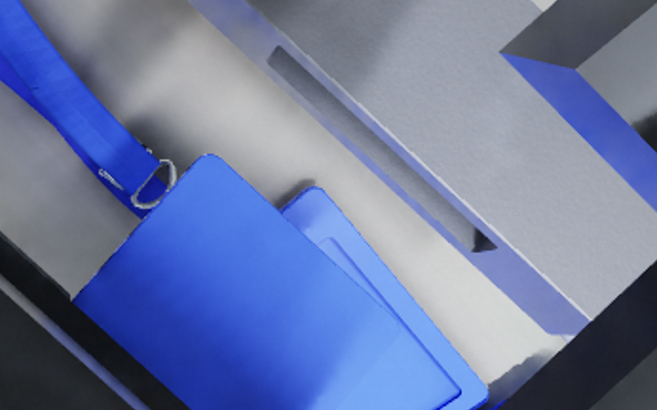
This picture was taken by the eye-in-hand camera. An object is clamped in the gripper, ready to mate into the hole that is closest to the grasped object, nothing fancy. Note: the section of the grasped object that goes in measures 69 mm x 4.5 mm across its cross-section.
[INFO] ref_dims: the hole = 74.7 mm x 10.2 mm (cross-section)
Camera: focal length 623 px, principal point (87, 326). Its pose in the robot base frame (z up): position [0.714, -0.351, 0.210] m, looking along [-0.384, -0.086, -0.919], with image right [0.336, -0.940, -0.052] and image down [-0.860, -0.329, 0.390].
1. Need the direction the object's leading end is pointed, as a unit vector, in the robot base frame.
[0.86, -0.38, -0.35]
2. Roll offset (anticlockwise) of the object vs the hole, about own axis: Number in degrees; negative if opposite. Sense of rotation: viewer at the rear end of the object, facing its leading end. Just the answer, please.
-1
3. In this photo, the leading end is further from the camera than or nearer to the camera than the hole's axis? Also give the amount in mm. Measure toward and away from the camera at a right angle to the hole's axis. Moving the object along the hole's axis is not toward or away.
further, 1.6 mm
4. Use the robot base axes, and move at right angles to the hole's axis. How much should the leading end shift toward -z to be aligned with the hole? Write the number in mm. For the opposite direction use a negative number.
-1.2
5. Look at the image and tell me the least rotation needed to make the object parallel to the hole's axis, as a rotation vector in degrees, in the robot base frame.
[0, 0, 0]
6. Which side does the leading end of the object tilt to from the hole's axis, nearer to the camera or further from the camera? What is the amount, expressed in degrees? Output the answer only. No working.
0°
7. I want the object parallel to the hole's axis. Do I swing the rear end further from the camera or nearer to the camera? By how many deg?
0°
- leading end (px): (306, 238)
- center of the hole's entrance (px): (379, 152)
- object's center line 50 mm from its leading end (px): (177, 385)
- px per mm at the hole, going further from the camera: 2.1
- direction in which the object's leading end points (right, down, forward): [0.66, -0.75, 0.02]
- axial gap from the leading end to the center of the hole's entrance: 28.4 mm
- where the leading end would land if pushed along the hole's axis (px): (379, 156)
